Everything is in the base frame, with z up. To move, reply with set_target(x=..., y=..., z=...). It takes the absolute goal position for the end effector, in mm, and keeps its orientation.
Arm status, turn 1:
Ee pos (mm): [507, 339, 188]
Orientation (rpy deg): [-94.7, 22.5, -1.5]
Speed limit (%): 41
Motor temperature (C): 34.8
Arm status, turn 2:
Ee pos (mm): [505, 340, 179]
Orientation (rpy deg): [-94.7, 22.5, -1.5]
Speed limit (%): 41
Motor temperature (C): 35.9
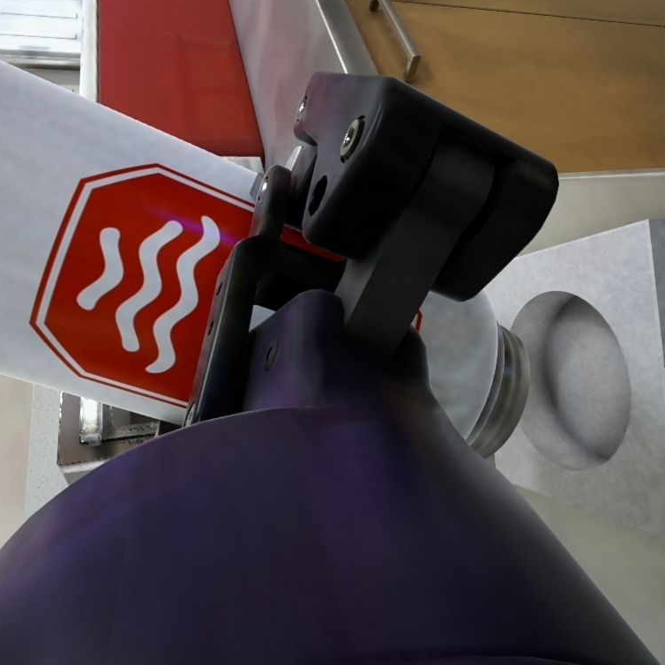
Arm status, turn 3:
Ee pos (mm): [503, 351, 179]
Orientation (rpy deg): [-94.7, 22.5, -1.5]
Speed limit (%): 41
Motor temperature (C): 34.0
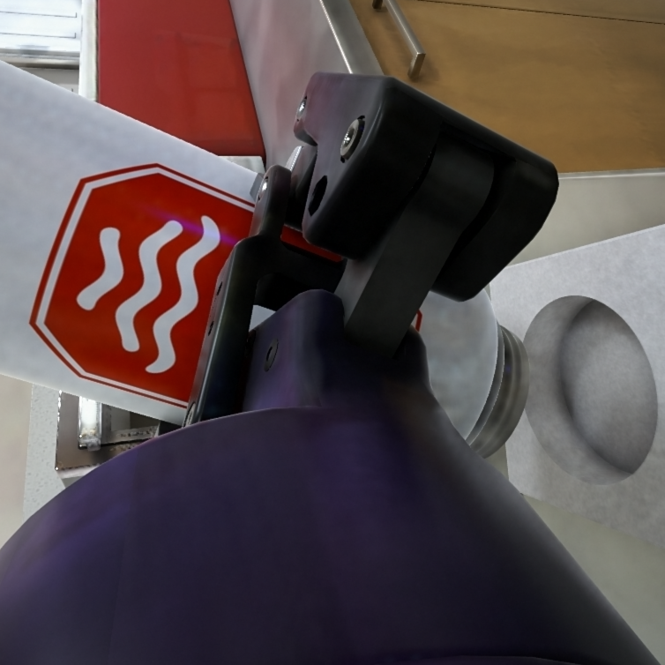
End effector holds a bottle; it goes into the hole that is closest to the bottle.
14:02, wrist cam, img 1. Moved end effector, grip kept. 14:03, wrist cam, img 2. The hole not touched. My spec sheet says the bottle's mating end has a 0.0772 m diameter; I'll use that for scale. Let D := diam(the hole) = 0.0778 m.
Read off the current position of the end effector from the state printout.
[503, 351, 179]
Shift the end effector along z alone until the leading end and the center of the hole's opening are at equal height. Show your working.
Now at [503, 351, 179]
Move by [0, 0, -39]
x: 503 + 0 = 503
y: 351 + 0 = 351
z: 179 - 39 = 140
Answer: set_target(x=503, y=351, z=140)
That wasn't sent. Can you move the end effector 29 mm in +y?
set_target(x=503, y=380, z=179)
